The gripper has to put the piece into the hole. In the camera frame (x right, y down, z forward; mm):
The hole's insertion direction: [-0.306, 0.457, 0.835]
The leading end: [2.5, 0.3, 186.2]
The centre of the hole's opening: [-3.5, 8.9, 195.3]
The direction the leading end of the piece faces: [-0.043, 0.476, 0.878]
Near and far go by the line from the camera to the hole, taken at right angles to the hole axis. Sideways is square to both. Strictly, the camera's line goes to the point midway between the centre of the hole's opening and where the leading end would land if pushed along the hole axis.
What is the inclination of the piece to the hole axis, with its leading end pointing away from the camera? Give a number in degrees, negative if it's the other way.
+8

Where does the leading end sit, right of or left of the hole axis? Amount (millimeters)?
Right, 0.1 mm

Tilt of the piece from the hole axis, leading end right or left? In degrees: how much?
Right, 13°

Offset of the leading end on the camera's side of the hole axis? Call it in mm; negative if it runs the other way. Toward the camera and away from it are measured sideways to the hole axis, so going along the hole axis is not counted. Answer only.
-3.8
